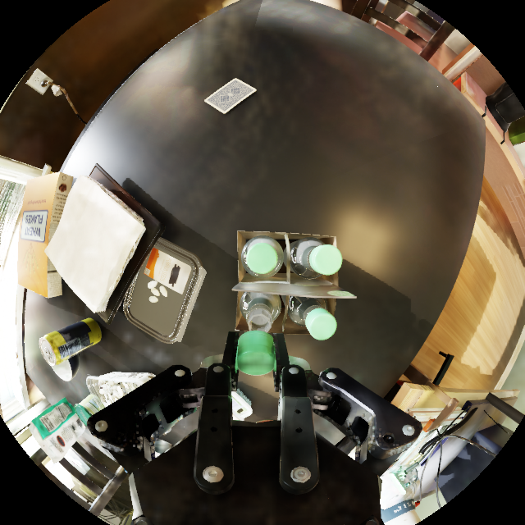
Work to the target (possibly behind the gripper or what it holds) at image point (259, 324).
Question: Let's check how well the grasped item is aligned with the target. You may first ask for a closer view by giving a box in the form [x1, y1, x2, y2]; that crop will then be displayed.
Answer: [190, 290, 290, 390]
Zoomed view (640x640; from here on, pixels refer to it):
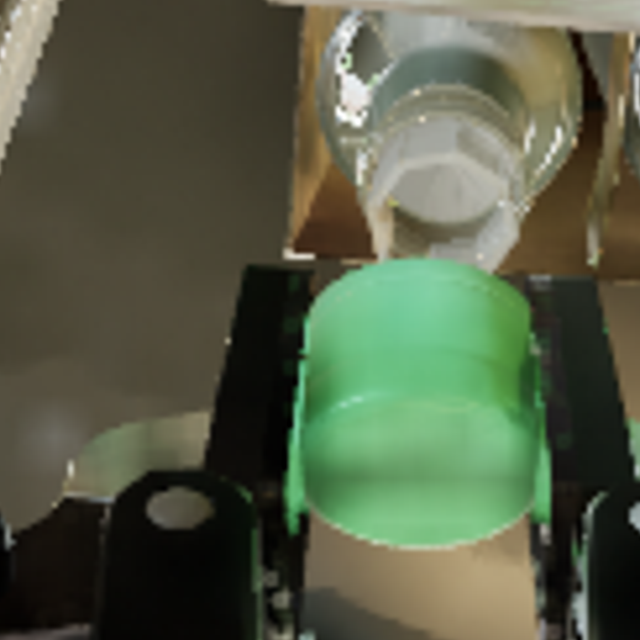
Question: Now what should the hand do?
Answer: Tilt the grasped item's back end 22° toward the camera, pivoting on its leading end. Then guide it straight on.
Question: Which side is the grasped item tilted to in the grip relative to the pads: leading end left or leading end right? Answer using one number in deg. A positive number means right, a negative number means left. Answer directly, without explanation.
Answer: +1
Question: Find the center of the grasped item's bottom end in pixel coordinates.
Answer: x=422, y=342
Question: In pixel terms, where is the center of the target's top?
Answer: x=442, y=222
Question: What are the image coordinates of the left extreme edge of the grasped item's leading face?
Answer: x=302, y=335
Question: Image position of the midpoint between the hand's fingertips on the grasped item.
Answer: x=419, y=345
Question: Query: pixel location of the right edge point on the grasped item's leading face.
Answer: x=542, y=346
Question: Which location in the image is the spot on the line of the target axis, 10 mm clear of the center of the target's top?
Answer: x=441, y=249
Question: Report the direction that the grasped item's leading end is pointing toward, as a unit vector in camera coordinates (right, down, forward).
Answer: [0.00, -0.41, 0.91]
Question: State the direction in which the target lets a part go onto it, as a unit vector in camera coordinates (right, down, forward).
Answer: [0.00, -0.04, 1.00]
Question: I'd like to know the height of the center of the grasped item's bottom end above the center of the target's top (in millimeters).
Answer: 38 mm
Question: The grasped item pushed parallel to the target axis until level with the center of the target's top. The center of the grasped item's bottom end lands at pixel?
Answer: x=431, y=221
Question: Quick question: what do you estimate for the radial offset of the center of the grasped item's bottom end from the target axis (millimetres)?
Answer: 2 mm
